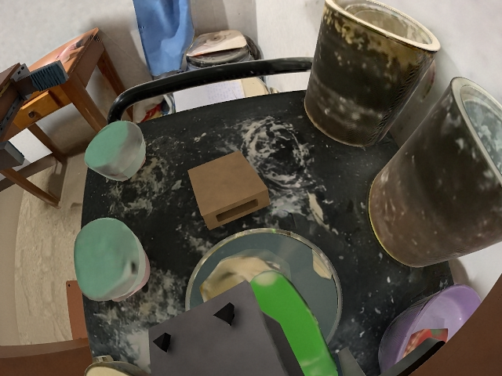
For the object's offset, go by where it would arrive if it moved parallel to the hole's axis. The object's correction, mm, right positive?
4.8 mm

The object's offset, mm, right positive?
-4.8 mm

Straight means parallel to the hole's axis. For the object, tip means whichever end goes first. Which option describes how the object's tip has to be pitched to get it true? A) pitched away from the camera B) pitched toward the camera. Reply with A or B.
A

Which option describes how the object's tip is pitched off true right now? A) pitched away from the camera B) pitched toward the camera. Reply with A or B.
B

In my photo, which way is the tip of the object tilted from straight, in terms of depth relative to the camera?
Toward the camera
